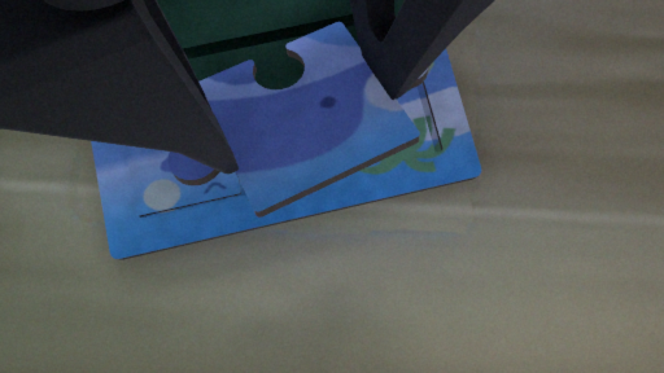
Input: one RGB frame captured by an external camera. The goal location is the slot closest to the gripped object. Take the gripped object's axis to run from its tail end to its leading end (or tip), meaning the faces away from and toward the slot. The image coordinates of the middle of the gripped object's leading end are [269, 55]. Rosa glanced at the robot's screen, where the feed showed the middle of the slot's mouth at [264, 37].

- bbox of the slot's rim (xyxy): [138, 8, 382, 68]
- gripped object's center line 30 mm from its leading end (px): [321, 144]
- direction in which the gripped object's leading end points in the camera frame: [-0.44, -0.77, 0.46]
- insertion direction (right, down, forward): [-0.22, -0.69, 0.69]
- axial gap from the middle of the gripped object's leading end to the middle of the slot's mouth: 13.9 mm
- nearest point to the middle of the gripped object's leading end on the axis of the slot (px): [271, 66]
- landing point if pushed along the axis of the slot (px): [261, 27]

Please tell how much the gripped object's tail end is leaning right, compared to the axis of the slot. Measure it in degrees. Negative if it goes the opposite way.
12

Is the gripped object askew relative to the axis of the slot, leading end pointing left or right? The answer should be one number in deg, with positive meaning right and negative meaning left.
-12

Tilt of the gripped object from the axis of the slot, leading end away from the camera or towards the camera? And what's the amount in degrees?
towards, 15 degrees

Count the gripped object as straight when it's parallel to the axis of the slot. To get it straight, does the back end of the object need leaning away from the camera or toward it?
Toward the camera

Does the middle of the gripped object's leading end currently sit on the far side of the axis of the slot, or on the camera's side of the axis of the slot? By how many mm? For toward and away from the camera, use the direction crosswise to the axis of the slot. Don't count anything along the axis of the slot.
camera's side, 3.3 mm

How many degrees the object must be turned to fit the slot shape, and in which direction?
5° clockwise

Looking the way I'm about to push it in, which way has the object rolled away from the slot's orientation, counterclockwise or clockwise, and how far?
Counterclockwise, 5°.
